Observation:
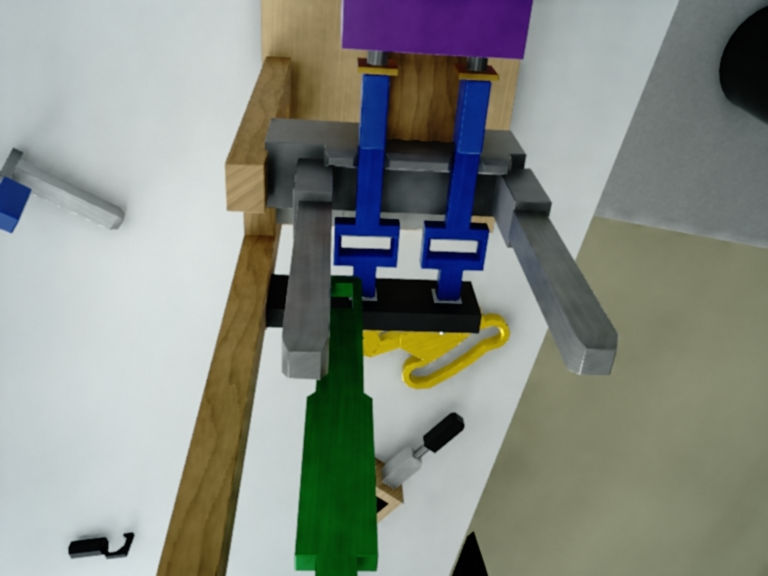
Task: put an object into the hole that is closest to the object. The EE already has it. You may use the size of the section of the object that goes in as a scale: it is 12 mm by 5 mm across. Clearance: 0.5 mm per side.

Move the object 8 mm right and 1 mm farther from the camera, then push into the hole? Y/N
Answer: No. Swing the object's rear end 3.0° closer to the camera, pivoting on its leading end. Then make that move, and push it straight in.
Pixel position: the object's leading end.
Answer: (341, 277)
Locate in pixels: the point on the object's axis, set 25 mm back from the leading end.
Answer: (341, 325)
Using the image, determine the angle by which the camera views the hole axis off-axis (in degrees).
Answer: 27.1
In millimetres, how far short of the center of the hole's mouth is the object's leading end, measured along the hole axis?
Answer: 22 mm
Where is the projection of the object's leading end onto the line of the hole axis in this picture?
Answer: (368, 279)
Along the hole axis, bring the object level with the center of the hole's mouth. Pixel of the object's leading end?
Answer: (341, 244)
